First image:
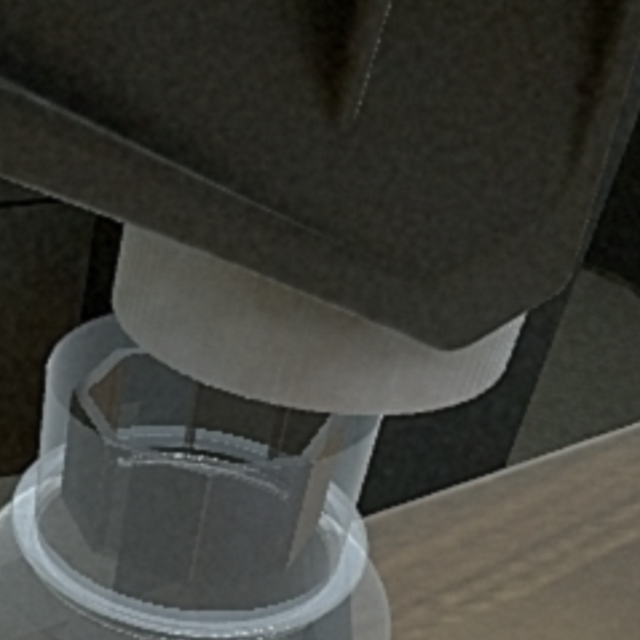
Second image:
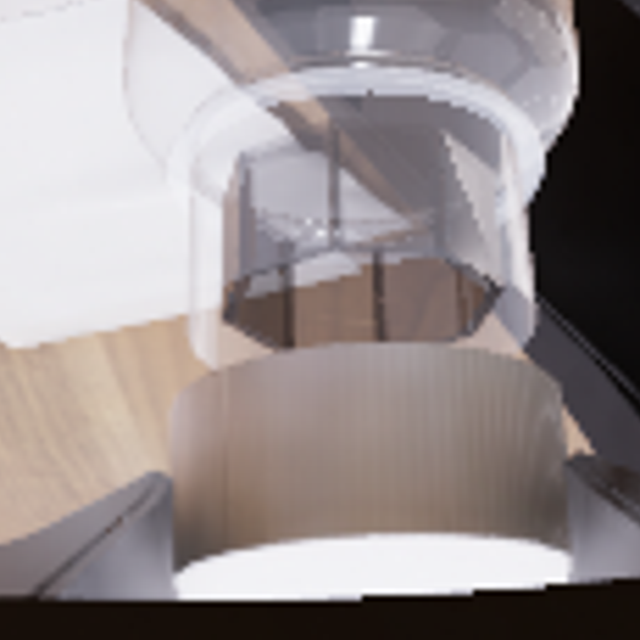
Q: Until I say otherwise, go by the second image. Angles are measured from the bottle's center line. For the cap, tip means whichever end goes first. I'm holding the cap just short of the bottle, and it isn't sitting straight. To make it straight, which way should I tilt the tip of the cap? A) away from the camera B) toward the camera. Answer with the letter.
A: A
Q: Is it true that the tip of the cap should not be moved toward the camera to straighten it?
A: Yes
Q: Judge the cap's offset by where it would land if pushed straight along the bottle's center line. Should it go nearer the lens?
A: Yes
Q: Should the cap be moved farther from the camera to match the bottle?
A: No
